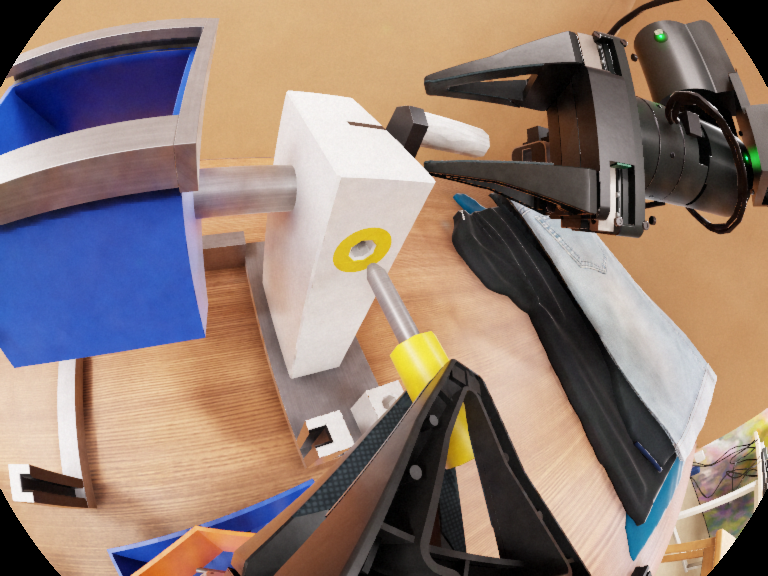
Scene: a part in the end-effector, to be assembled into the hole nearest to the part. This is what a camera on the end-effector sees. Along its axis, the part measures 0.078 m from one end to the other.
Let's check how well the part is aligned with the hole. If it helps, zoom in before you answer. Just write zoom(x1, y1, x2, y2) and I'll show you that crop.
zoom(310, 210, 420, 320)
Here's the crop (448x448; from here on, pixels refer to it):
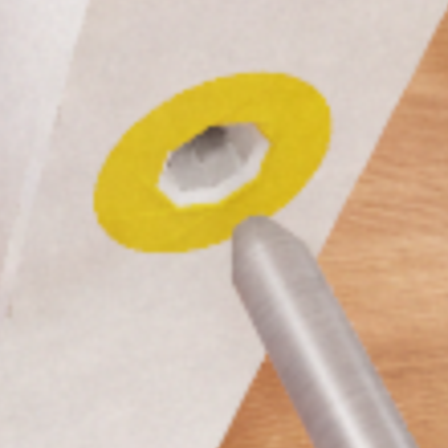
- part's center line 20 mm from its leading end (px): [337, 393]
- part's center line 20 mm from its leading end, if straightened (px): [343, 394]
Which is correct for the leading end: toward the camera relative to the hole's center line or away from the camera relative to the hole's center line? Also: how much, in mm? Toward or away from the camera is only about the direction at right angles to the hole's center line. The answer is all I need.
toward, 0.5 mm
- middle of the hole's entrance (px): [214, 167]
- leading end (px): [250, 227]
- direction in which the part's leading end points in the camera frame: [-0.40, -0.77, 0.50]
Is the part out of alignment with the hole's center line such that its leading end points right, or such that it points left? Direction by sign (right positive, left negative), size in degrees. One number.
+1
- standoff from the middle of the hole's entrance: 8.7 mm
